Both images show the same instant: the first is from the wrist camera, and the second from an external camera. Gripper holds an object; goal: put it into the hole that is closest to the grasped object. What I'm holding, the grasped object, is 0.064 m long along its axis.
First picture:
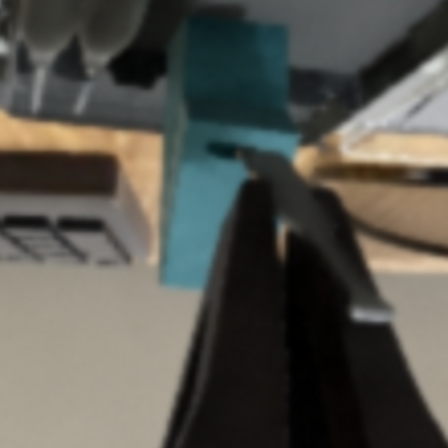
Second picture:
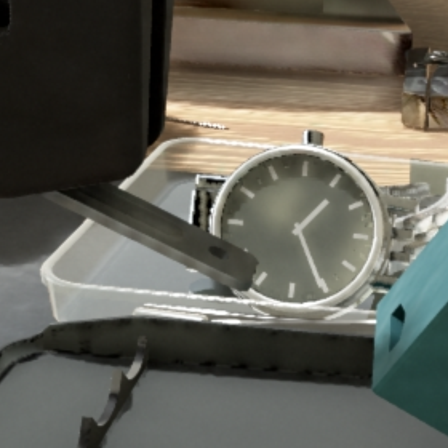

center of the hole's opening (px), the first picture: (230, 152)
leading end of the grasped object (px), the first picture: (259, 153)
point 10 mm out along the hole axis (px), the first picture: (236, 173)
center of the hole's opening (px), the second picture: (397, 324)
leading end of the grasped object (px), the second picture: (254, 275)
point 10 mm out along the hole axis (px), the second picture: (318, 275)
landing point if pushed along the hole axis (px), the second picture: (371, 346)
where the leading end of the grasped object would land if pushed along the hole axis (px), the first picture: (248, 124)
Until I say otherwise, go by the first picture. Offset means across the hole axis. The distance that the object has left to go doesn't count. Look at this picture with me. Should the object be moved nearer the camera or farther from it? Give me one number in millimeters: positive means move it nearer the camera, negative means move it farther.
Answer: -3.6 mm
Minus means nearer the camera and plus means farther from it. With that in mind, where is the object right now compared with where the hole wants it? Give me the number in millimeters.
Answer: -3.6 mm
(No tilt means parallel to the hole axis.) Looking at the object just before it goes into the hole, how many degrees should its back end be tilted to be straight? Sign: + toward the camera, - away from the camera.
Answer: -5.2°
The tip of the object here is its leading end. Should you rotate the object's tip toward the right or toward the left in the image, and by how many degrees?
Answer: Toward the right, 3.5°
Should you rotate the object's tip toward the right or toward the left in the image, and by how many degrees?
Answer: Toward the right, 3.5°
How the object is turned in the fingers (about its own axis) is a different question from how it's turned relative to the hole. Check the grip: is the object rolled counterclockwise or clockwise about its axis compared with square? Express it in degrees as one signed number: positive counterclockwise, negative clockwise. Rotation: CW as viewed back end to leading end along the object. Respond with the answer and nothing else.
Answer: 0.3
